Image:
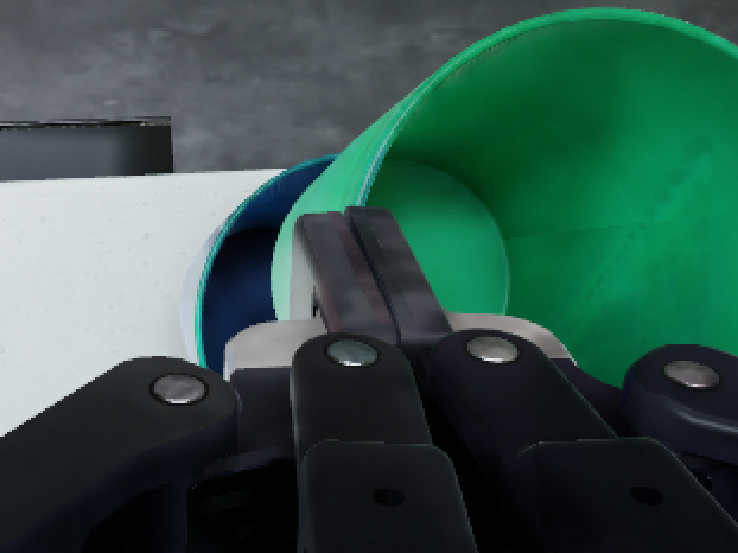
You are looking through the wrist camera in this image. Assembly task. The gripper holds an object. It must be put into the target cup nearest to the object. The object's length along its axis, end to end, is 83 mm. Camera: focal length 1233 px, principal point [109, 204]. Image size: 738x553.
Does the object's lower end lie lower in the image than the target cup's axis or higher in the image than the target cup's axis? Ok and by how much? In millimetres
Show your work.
Leading end at [392, 279], target cup at [363, 323]
Gap along the axis ≈ 30.5 mm
Pushed straight in, it lands at [341, 276]
Its miss has a component of 44.4 px toward the top of the picture
Scale that way ≈ 4.39 px/mm
Offset = 44.4 / 4.39 = 10.1 mm
=> higher, 10.1 mm
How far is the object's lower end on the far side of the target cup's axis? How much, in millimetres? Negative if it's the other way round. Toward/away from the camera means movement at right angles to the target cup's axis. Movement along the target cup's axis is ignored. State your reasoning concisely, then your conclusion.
Leading end at [392, 279], target cup at [363, 323]
Gap along the axis ≈ 30.5 mm
Pushed straight in, it lands at [341, 276]
Its miss has a component of 26.1 px to the near side
Scale that way ≈ 4.2 px/mm
Offset = 26.1 / 4.2 = 6.2 mm
=> -6.2
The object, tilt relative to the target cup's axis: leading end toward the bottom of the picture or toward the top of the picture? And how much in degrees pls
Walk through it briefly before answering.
Leading end at [392, 279]
50 mm back along its center line: [506, 285]
If it were straight, that would be at [508, 284]
The difference has a component of 1.5 px toward the bottom of the picture
At about 6.12 px/mm, that's 1.5 / 6.12 = 0.2 mm
Its rear end leans asin(0.2 / 50) = 0° that way
=> 0 degrees
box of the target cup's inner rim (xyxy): [201, 157, 519, 491]
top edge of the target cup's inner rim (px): [378, 158]
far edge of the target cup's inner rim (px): [519, 338]
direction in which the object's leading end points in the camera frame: [-0.14, 0.04, 0.99]
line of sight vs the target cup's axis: 21 degrees
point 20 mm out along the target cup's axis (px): [397, 328]
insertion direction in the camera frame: [-0.15, 0.04, 0.99]
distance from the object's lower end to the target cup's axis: 11.9 mm
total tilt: 0 degrees
